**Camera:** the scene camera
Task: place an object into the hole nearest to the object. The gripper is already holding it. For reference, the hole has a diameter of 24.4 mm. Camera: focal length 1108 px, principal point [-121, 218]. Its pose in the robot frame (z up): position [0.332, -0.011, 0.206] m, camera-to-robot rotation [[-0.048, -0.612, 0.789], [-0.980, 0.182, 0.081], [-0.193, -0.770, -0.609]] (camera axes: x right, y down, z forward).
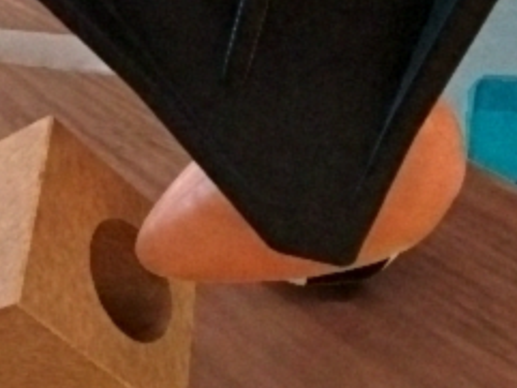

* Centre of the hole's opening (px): [131, 279]
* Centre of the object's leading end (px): [142, 257]
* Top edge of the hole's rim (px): [107, 218]
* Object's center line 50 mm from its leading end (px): [397, 142]
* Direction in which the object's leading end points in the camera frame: [-0.60, 0.37, 0.71]
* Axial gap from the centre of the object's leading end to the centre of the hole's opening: 5.4 mm
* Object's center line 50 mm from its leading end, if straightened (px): [410, 158]
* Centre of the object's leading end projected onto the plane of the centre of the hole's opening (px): [119, 266]
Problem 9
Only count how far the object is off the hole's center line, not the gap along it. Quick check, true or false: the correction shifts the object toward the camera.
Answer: False
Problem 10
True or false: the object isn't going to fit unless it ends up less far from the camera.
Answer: False
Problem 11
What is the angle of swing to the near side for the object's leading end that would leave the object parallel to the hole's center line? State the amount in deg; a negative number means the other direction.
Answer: 2.2
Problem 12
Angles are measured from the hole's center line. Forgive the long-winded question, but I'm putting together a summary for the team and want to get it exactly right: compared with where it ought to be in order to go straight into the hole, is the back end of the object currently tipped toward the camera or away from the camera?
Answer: Toward
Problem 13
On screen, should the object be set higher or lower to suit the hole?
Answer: lower
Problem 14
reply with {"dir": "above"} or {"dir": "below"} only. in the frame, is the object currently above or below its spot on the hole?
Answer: {"dir": "above"}
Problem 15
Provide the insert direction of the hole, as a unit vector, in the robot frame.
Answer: [0.38, 0.75, -0.54]
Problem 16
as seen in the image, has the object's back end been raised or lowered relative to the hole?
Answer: it's been raised.
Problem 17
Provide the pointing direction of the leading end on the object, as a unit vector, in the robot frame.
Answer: [0.36, 0.72, -0.60]
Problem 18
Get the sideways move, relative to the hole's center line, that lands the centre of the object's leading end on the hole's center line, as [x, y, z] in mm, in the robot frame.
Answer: [-0.7, -2.0, -3.3]
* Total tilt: 4.0°
